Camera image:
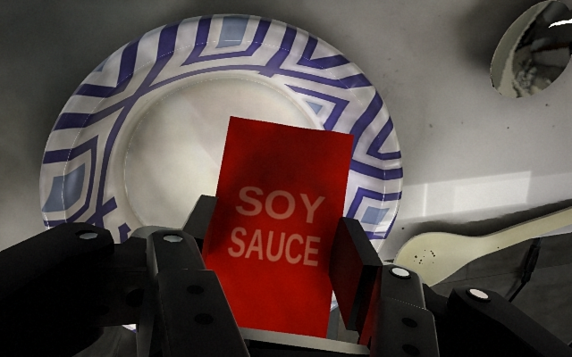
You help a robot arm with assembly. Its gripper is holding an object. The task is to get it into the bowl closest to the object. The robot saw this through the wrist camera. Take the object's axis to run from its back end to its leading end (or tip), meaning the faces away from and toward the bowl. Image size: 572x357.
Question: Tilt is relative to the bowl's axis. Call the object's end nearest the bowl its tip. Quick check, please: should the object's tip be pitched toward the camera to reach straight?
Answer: Yes
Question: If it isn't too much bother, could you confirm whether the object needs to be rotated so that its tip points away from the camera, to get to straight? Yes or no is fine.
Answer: No
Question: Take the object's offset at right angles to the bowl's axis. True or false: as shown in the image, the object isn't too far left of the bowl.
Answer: True
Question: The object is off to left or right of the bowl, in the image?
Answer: Right
